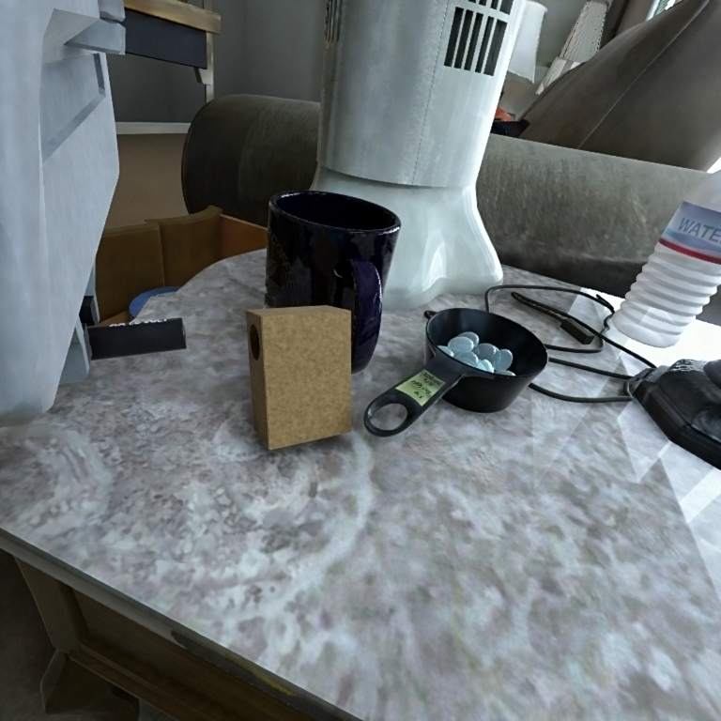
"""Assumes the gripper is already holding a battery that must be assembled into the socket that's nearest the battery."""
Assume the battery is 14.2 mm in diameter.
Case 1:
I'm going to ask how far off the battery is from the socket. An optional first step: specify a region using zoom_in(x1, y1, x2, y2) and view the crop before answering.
zoom_in(30, 190, 300, 460)
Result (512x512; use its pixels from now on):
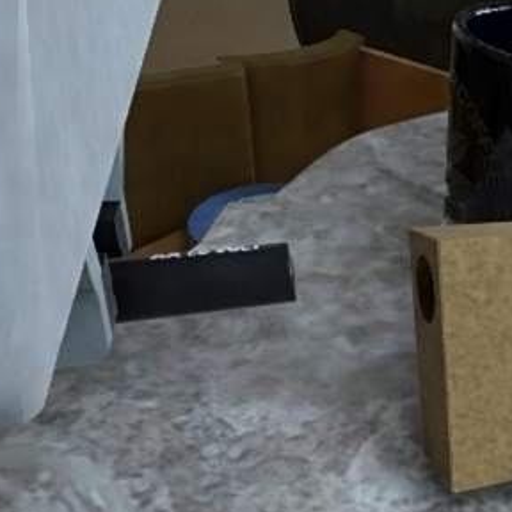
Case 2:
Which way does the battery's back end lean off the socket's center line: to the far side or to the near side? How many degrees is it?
7° to the far side
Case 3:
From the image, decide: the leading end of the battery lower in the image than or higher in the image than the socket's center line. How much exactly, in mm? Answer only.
6.8 mm higher
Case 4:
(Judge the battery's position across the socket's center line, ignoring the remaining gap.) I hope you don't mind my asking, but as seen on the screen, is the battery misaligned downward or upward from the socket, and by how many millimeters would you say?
Upward, 6.8 mm
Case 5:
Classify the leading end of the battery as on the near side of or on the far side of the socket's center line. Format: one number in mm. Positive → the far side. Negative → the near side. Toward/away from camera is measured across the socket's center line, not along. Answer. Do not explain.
1.5
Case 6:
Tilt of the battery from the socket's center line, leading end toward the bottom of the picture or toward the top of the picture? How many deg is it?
2° up
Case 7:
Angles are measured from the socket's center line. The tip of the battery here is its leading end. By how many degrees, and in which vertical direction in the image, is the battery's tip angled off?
2° up
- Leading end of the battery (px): [294, 271]
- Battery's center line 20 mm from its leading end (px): [198, 282]
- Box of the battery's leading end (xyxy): [289, 241, 299, 301]
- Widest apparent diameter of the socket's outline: 70 px
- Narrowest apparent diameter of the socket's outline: 17 px
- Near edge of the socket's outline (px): [434, 288]
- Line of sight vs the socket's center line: 77°
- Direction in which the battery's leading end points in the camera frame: [0.92, -0.14, 0.36]
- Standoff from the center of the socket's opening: 29.6 mm
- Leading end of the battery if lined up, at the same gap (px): [298, 301]
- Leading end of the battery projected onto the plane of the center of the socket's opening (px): [421, 262]
